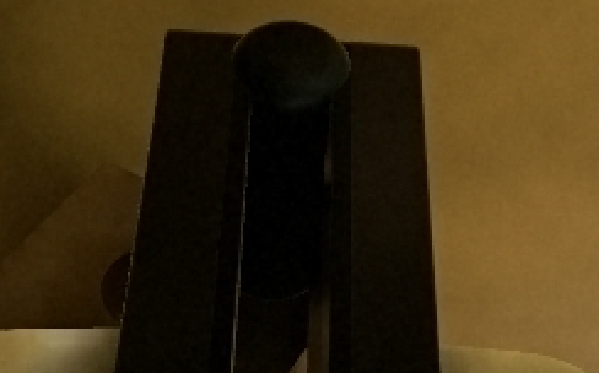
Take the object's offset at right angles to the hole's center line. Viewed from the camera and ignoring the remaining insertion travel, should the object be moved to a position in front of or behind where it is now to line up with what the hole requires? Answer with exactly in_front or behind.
in_front
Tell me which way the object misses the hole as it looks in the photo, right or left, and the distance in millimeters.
Right, 8.9 millimeters
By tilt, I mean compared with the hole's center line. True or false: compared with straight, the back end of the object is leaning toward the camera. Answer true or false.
true
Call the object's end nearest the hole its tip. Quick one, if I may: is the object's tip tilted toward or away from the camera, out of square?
Away
